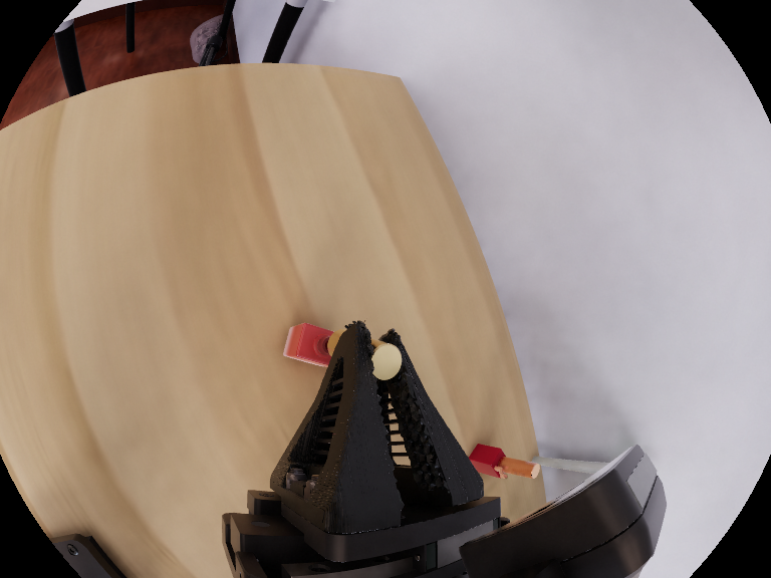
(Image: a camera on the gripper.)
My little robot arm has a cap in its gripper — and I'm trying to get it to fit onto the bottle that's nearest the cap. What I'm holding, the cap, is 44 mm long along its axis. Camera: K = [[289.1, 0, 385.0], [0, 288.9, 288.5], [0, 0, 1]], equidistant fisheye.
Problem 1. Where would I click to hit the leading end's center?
[343, 345]

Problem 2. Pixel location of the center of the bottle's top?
[330, 345]

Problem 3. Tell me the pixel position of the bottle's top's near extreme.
[322, 346]

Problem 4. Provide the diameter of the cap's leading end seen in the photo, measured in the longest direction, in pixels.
33

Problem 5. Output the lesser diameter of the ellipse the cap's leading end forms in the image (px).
30

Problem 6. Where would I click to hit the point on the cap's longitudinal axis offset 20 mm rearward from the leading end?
[359, 352]

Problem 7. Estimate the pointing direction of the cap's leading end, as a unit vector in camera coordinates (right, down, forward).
[-0.51, 0.01, 0.86]

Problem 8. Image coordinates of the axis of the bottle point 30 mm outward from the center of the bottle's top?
[353, 344]

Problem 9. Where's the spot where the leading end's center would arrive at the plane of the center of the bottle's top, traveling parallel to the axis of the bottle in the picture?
[330, 346]

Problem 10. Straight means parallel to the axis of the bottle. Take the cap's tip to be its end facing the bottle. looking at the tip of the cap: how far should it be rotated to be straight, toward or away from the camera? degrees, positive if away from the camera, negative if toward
-2°

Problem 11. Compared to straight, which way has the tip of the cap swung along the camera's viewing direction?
Away from the camera

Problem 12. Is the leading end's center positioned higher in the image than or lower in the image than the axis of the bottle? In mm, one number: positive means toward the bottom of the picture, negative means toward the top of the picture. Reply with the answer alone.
0

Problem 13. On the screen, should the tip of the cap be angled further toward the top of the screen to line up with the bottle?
No

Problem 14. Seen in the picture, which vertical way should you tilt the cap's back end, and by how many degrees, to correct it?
Up, 11°

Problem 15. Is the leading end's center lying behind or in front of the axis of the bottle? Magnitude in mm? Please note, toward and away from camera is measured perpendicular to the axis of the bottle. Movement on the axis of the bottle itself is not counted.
0 mm

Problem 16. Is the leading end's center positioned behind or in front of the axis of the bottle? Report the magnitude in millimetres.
0 mm

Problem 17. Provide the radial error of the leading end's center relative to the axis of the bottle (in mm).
0
